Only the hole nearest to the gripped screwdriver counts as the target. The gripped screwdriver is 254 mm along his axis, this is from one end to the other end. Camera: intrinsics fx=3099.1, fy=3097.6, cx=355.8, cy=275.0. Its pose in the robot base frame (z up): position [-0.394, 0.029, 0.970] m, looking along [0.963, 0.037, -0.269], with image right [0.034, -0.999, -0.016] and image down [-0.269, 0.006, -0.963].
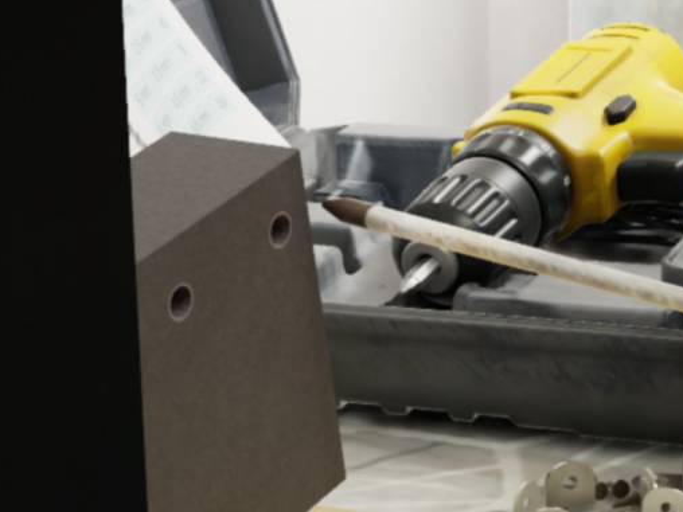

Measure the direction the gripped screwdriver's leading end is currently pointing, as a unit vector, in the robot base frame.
[0.57, 0.82, 0.06]
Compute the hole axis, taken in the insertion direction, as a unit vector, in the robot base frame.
[0.53, 0.85, 0.00]
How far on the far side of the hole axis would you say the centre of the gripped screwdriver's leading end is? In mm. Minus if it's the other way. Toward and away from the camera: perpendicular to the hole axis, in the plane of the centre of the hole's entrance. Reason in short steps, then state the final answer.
Leading end at (323, 204), hole at (280, 229)
Gap along the axis ≈ 4.7 mm
Pushed straight in, it lands at (304, 201)
Its miss has a component of 19.8 px away from the camera
Scale that way ≈ 2.72 px/mm
Offset = 19.8 / 2.72 = 7.3 mm
Answer: 7.3
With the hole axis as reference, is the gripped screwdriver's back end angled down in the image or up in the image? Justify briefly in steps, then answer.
Leading end at (323, 204)
50 mm back along its center line: (526, 253)
If it were straight, that would be at (534, 235)
The difference has a component of 19.1 px down in the image
At about 5.1 px/mm, that's 19.1 / 5.1 = 3.7 mm
Its back end leans asin(3.7 / 50) = 4° that way, so its leading end points up in the image
Answer: Down
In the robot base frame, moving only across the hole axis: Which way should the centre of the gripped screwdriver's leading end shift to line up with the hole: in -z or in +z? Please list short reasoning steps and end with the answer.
Move down in the image ≈ 6.6 mm, along [-0.26, 0.16, -0.95]
Move away from the camera ≈ -7.3 mm, along [0.81, -0.50, -0.30]
z: 6.6 × -0.95 + -7.3 × -0.3 = -4.1 mm
Answer: -z
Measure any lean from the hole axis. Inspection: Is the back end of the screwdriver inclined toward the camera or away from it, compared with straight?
The back end is inclined 2° toward the camera.
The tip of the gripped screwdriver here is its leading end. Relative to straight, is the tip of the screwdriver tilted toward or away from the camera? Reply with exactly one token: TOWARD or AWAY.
AWAY
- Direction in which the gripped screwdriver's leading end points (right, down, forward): [-0.80, -0.21, 0.56]
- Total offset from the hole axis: 9.8 mm
